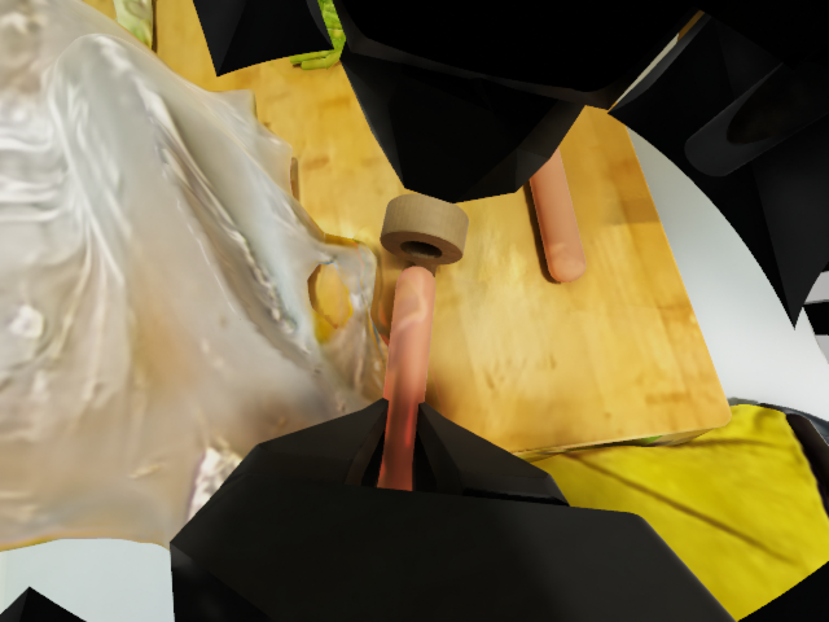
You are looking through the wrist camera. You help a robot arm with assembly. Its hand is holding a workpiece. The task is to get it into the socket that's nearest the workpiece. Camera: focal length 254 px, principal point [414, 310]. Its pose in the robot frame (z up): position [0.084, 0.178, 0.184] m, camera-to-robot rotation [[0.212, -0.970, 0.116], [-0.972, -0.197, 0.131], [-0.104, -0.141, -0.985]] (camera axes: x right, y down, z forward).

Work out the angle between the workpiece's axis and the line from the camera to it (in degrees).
74°
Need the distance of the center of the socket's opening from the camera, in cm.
12.2 cm
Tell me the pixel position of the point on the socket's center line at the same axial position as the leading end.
[418, 264]
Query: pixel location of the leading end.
[418, 266]
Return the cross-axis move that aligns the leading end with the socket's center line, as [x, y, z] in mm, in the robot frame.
[0.0, -0.2, 2.9]
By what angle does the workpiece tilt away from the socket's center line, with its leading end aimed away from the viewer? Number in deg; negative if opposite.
-1
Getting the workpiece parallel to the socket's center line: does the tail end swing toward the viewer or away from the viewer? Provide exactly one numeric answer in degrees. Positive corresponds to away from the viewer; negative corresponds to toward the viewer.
-1
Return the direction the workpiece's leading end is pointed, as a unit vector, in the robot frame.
[0.99, 0.10, 0.03]
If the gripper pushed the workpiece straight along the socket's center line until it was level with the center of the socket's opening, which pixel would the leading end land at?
[421, 252]
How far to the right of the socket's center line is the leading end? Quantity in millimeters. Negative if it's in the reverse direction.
0.3
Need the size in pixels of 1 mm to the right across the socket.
2.1
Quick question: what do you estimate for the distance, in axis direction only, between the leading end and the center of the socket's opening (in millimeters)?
6.9 mm
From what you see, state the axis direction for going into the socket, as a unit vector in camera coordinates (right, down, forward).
[0.19, -0.97, 0.12]
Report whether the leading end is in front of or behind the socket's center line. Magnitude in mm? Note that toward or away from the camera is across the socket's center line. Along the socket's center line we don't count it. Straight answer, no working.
behind, 2.9 mm
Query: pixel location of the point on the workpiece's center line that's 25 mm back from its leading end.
[412, 318]
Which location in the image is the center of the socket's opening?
[421, 250]
